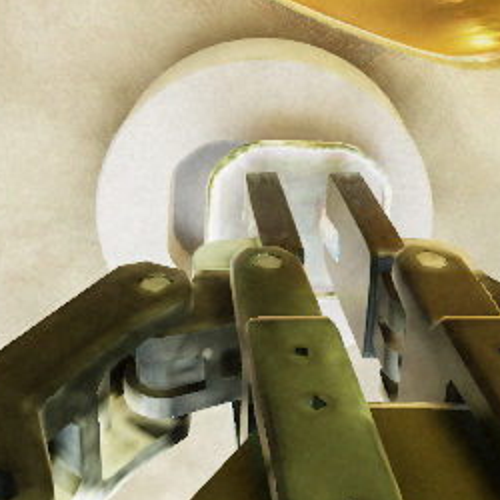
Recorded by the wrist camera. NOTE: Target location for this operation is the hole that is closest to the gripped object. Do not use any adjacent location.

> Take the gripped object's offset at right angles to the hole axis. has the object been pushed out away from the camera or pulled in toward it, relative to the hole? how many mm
pulled in toward the camera, 2.8 mm
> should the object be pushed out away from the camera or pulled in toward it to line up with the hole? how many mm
pushed out away from the camera, 2.8 mm
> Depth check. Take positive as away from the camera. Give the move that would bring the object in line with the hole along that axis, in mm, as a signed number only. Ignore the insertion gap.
+2.8
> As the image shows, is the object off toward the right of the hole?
Yes
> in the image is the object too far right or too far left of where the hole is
too far right
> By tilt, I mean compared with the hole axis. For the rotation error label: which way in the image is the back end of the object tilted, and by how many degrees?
Right, 8°
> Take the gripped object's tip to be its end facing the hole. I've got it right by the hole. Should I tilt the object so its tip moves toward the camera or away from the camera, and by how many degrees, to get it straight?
Tip toward the camera, 5°
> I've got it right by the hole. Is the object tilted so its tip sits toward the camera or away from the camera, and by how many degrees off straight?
Tip away from the camera, 5°
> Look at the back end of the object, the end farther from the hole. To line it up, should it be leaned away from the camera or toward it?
Away
